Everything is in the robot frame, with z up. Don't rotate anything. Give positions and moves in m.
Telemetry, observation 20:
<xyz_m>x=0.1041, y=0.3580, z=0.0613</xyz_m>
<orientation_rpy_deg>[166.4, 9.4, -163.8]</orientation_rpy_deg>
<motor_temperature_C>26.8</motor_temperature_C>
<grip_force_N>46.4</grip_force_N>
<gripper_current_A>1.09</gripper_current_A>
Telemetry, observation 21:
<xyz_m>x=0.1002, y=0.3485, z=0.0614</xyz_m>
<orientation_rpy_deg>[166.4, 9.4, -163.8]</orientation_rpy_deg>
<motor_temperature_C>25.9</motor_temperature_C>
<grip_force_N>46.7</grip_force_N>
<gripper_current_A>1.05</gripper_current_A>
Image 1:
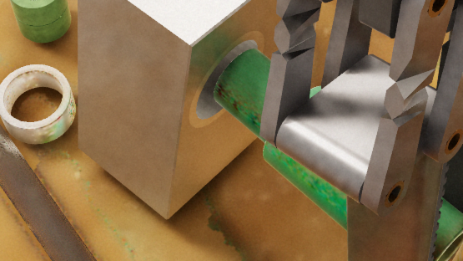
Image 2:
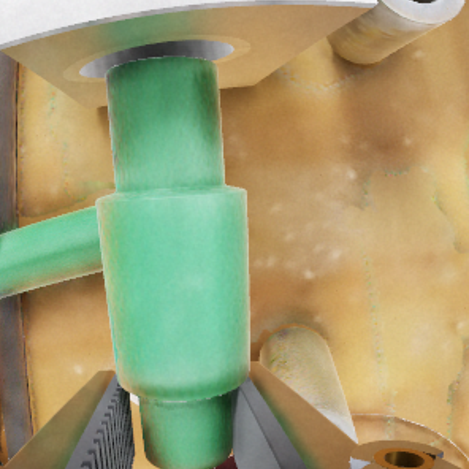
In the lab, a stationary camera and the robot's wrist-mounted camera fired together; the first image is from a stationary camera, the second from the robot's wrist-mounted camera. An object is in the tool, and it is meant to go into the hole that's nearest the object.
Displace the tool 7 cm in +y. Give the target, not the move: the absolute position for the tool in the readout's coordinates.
x=0.1002, y=0.4185, z=0.0614
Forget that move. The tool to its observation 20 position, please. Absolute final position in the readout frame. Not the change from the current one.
x=0.1041, y=0.3580, z=0.0613
